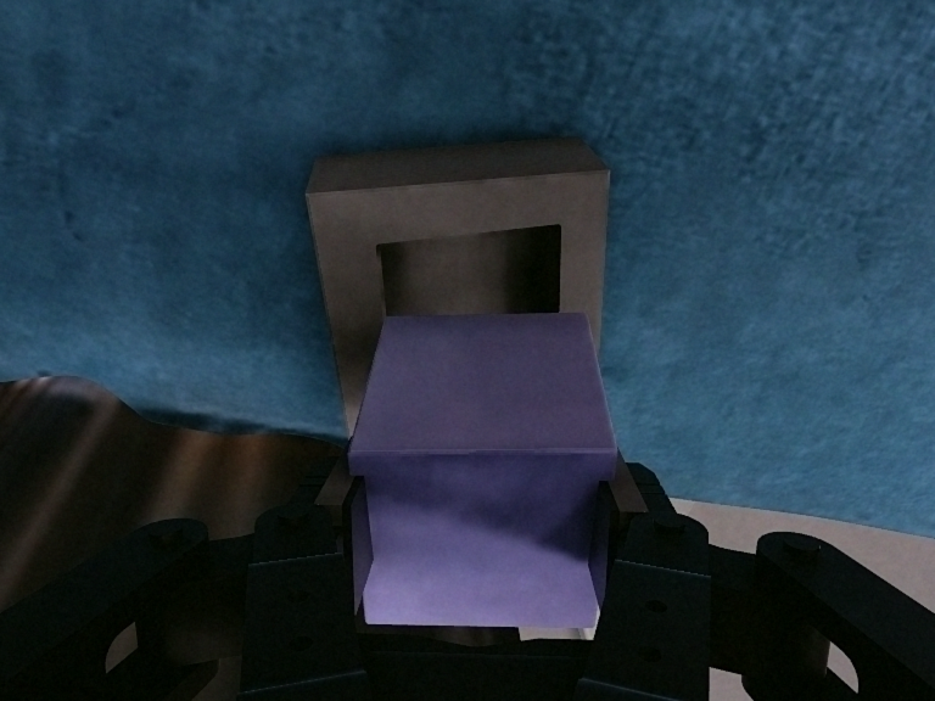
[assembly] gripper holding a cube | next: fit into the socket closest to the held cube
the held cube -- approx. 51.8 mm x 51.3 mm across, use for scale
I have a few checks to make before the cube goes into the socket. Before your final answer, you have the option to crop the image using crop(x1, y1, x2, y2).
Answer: crop(230, 130, 720, 620)
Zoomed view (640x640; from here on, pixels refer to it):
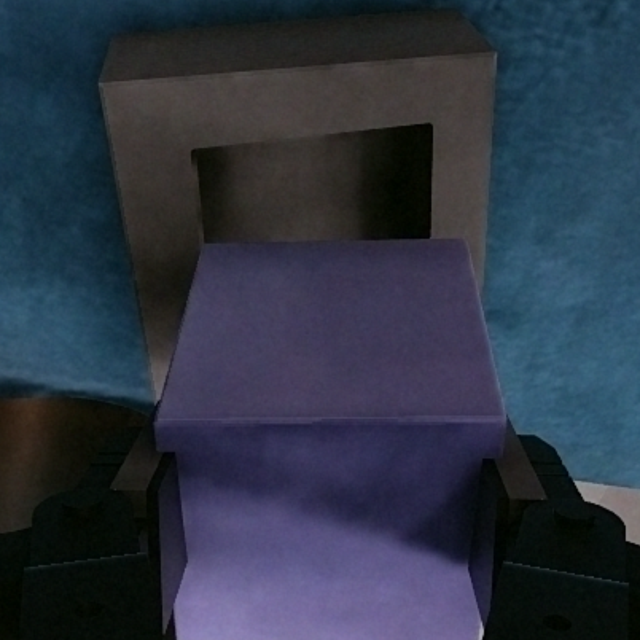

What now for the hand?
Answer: Tilt the cube's tail end 8.0° right, pivoting on its leading end. Shift the cube 0.0013 m right and 0.0058 m closer to the camera. Then push it straight in.

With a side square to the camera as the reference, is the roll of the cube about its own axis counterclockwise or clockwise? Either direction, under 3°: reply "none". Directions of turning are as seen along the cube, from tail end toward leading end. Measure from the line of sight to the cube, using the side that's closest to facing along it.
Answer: none
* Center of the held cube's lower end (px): [330, 347]
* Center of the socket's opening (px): [314, 244]
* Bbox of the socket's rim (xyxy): [183, 123, 433, 352]
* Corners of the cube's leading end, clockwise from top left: [195, 236], [467, 237], [449, 445], [215, 442]
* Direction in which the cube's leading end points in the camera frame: [0.04, -0.53, 0.84]
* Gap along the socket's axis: 0.0330 m
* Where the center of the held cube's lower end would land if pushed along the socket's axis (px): [314, 266]
